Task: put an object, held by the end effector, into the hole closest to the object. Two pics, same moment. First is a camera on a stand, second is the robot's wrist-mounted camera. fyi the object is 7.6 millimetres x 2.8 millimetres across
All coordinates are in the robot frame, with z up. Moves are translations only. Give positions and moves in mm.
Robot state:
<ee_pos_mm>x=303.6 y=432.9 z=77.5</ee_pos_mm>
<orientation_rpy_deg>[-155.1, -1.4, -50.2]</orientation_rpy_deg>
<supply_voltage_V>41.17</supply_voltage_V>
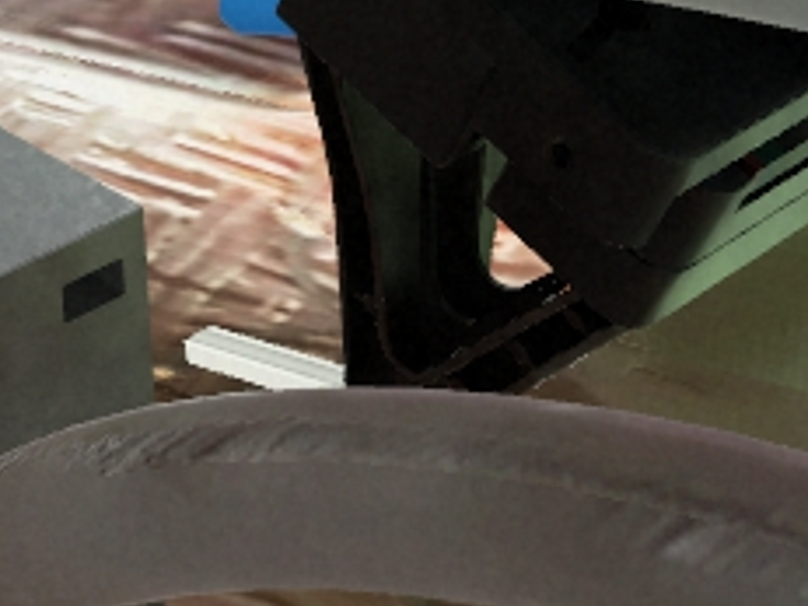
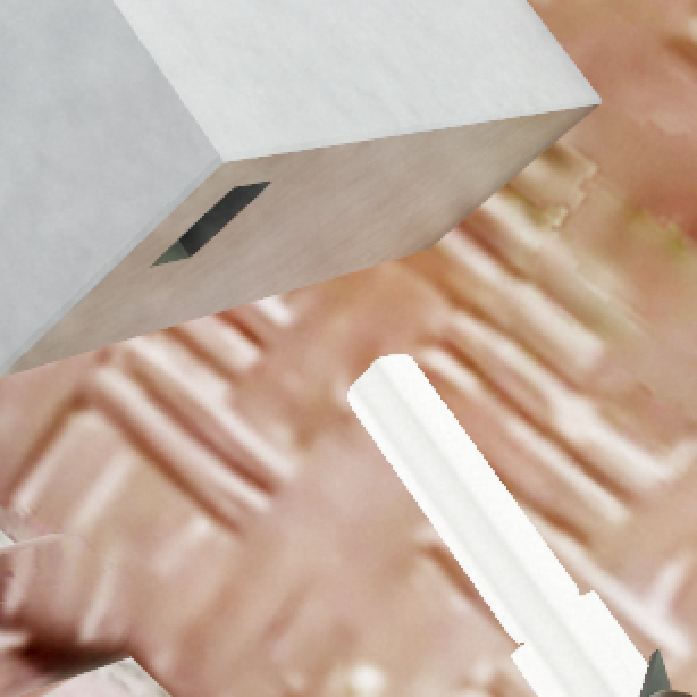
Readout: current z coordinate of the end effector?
77.5 mm
